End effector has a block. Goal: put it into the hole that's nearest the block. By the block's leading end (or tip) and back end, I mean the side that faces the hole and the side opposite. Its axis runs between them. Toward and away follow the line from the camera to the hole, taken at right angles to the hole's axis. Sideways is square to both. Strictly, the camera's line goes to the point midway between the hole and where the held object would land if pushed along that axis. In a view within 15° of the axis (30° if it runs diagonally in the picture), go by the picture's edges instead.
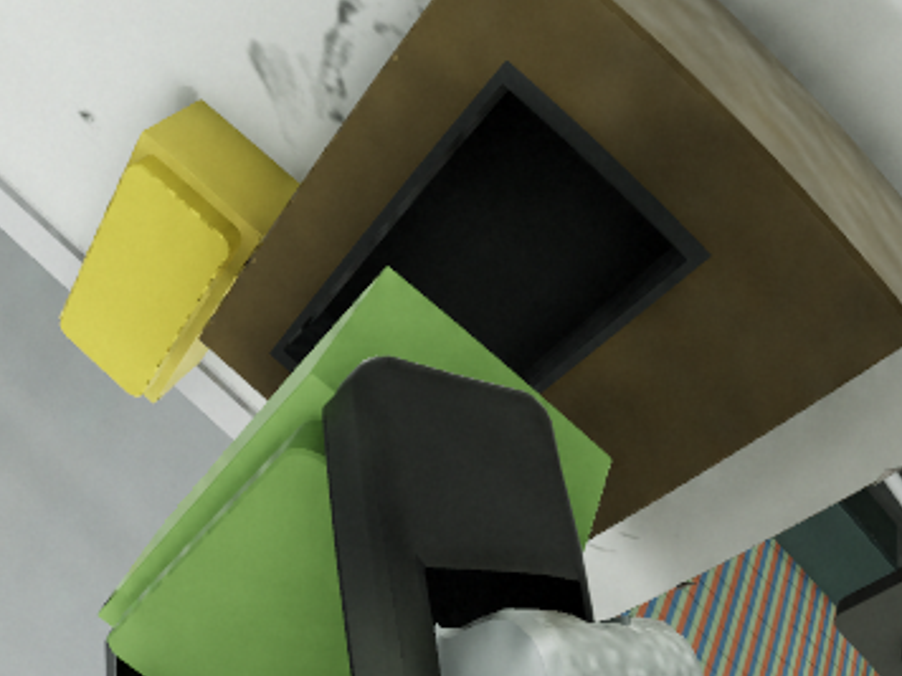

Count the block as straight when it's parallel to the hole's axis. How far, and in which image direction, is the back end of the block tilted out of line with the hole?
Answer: 6° to the right
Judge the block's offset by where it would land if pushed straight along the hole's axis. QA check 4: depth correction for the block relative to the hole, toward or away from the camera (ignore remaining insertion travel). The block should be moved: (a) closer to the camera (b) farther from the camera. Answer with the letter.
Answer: a
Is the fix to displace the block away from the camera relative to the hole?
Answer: No
